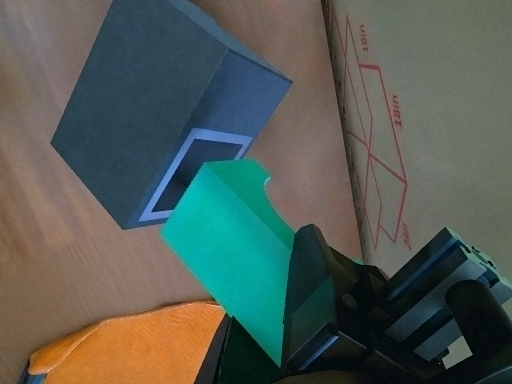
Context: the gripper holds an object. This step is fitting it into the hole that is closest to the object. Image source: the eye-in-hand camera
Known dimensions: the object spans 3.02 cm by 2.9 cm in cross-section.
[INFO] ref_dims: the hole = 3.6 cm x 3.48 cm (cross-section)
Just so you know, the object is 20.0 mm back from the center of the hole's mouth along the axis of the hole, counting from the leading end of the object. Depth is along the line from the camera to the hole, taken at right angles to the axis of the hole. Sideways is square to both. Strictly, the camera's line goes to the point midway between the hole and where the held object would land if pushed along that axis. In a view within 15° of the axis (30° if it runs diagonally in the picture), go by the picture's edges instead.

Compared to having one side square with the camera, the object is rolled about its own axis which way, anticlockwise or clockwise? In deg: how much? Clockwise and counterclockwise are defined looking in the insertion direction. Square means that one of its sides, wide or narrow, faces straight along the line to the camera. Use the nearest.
31 deg anticlockwise
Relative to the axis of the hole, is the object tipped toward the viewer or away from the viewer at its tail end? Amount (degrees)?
3 deg away
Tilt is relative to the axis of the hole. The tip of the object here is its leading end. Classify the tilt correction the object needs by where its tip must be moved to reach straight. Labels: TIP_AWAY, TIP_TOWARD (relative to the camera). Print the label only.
TIP_AWAY
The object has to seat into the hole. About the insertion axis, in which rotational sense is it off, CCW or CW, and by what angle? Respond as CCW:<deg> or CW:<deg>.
CCW:4
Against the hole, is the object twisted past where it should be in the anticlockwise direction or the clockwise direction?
anticlockwise
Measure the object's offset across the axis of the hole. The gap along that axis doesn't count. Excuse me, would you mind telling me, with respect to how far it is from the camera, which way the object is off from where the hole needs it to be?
Too near the camera
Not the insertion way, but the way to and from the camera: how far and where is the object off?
25 mm too close to the camera
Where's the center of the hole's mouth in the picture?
[199, 176]
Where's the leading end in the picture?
[207, 193]
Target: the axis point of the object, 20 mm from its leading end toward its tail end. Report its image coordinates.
[246, 235]
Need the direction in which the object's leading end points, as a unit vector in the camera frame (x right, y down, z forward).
[-0.68, -0.67, 0.30]
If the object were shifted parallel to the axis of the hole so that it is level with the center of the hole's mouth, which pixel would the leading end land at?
[171, 158]
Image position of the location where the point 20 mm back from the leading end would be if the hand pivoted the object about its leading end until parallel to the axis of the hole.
[247, 233]
